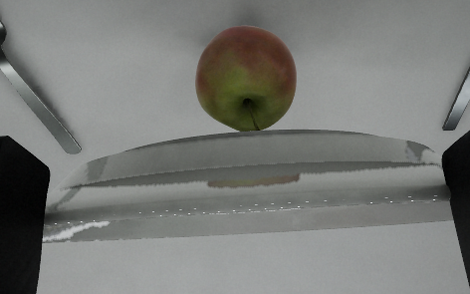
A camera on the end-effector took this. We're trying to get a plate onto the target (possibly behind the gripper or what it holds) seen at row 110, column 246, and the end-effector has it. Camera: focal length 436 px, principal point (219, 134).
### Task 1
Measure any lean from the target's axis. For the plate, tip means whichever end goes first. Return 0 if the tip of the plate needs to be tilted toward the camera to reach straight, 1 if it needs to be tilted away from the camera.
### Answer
1

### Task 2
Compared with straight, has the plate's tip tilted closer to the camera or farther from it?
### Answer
Closer to the camera.

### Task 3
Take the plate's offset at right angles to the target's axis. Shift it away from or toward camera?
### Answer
Away

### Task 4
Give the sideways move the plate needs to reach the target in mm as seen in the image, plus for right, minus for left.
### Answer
+2.7 mm

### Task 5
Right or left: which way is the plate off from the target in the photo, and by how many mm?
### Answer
Left, 2.7 mm

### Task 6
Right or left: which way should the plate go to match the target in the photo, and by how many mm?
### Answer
Right, 2.7 mm
